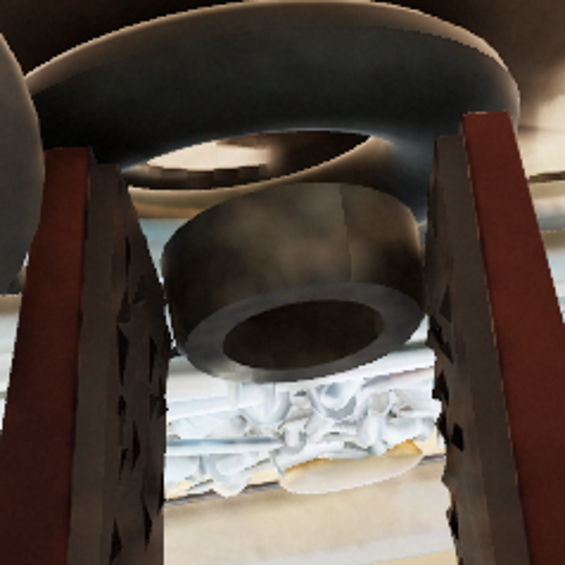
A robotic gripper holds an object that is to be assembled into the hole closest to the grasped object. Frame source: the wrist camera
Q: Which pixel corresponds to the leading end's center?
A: [289, 251]

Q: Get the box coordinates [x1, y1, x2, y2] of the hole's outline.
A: [68, 136, 426, 269]

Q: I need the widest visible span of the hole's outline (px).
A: 361 px

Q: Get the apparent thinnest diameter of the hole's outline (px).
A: 120 px

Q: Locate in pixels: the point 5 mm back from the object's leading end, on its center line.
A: [297, 302]

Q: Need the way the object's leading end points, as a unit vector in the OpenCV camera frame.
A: [-0.13, -0.86, 0.50]

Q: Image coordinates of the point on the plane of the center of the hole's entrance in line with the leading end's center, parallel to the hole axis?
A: [279, 197]

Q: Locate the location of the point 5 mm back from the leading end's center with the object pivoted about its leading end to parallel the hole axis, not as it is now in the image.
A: [298, 305]

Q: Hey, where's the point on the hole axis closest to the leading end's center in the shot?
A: [257, 264]

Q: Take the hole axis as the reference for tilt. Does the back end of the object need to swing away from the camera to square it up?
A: Yes

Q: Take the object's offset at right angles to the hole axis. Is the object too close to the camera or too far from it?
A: Too close

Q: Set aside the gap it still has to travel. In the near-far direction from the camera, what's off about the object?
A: It's too near the camera.

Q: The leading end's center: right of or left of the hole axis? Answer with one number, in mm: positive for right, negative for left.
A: 3.0

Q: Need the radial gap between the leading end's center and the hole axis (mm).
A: 3.8 mm
